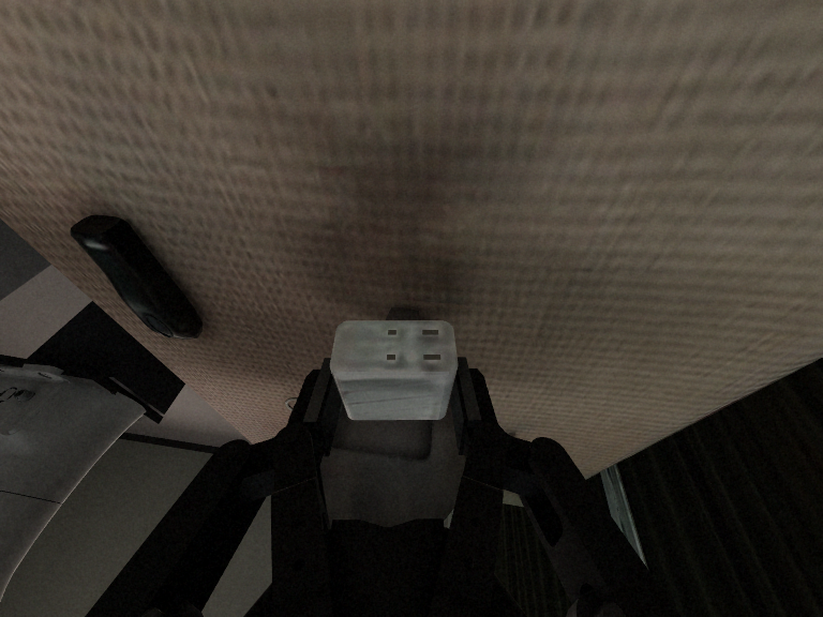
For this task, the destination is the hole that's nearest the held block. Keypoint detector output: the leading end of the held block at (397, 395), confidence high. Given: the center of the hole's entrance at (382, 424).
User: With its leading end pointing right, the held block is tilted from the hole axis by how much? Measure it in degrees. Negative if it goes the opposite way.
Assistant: 0.2
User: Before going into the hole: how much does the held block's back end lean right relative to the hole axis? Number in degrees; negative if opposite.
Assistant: -0.2
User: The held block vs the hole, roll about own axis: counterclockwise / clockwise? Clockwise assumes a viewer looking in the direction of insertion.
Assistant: counterclockwise
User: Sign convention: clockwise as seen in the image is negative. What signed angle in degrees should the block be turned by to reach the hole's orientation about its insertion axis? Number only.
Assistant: -8.0
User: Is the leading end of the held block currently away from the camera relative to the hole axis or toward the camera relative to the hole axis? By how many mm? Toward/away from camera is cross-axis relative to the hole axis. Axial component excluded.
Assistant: away, 6 mm
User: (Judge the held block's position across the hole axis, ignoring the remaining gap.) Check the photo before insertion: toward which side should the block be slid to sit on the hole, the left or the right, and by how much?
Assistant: The left, 9 mm
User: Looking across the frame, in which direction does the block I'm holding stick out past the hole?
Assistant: To the right.
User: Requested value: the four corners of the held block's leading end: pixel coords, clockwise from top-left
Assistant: (352, 373), (442, 373), (446, 420), (346, 421)
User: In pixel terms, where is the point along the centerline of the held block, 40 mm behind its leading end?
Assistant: (395, 356)
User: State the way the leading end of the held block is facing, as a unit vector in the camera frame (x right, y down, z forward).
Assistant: [-0.01, 0.65, 0.76]
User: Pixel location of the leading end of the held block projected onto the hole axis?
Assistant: (380, 408)
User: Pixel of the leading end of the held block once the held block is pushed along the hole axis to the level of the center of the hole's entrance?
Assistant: (397, 412)
